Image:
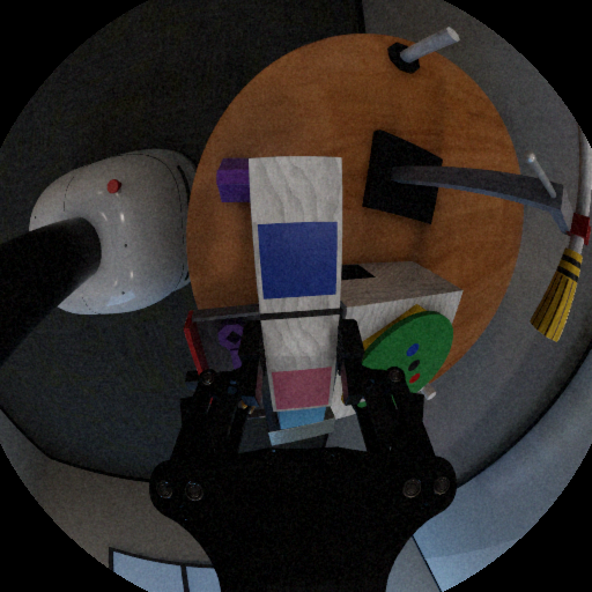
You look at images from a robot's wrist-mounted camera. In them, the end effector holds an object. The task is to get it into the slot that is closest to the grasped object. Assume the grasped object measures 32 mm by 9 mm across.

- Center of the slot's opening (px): [297, 413]
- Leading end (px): [301, 403]
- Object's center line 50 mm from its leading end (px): [299, 328]
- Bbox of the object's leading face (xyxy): [272, 394, 331, 412]
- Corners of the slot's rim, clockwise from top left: [274, 412], [316, 403], [320, 413], [276, 423]
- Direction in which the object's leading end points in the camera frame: [0.03, 0.92, 0.39]
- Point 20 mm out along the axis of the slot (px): [296, 398]
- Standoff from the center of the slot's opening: 41 mm
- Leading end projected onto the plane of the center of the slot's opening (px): [302, 436]
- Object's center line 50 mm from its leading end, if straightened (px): [301, 333]
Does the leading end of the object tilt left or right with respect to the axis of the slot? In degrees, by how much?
0°
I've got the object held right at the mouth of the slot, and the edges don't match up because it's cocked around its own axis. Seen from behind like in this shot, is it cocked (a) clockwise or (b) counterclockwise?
a
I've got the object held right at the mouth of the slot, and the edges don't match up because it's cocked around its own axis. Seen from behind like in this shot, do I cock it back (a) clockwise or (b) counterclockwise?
b
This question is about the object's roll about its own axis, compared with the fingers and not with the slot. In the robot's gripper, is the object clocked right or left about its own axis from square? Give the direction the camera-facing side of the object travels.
Right
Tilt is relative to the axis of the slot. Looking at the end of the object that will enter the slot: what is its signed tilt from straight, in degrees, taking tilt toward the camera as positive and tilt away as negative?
4°
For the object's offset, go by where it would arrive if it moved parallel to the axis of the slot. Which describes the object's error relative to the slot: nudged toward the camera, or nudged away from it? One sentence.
It's nudged toward the camera.
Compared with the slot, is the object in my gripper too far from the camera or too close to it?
It's too close to the camera.
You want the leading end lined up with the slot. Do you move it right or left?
Left
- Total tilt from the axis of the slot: 4°
